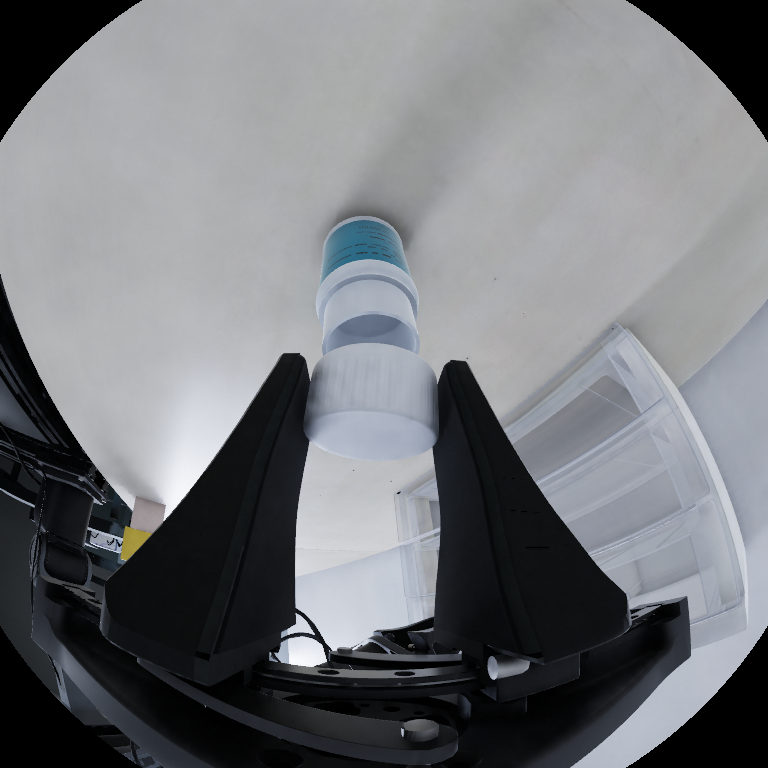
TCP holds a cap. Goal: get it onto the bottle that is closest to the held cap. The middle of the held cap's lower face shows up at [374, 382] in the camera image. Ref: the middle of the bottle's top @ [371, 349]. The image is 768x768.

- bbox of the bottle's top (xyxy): [322, 310, 420, 381]
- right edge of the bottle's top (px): [420, 345]
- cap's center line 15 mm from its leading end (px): [371, 430]
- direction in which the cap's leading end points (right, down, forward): [0.04, -0.84, 0.54]
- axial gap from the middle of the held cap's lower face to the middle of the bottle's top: 12.8 mm
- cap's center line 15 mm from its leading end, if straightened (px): [378, 427]
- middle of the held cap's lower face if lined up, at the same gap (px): [374, 381]
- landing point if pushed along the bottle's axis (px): [371, 350]
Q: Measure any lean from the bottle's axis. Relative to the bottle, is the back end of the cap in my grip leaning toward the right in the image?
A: No
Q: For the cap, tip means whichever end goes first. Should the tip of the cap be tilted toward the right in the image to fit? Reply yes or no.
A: no
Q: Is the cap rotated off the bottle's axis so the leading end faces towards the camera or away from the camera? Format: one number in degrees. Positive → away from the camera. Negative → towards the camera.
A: -6.0
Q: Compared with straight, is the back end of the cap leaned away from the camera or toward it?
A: Away from the camera
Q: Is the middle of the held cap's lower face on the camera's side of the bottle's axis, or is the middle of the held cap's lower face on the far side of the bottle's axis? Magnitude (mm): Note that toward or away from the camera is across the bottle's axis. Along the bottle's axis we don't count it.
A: far side, 0.4 mm
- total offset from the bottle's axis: 0.4 mm
